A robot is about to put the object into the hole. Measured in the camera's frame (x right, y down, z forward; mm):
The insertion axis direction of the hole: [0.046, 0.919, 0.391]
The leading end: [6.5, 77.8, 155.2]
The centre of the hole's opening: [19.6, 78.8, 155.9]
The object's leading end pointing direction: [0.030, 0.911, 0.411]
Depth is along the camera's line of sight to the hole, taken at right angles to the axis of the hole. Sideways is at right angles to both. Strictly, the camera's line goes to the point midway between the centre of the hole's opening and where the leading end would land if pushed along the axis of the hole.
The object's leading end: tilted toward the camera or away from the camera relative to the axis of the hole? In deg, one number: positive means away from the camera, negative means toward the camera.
1.2
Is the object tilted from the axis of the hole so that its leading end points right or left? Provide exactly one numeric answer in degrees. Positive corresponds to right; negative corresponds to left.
-1.0
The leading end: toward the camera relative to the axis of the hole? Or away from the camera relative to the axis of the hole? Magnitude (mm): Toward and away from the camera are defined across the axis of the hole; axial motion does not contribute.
toward, 1.1 mm
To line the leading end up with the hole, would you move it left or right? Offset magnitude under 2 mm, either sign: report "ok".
right
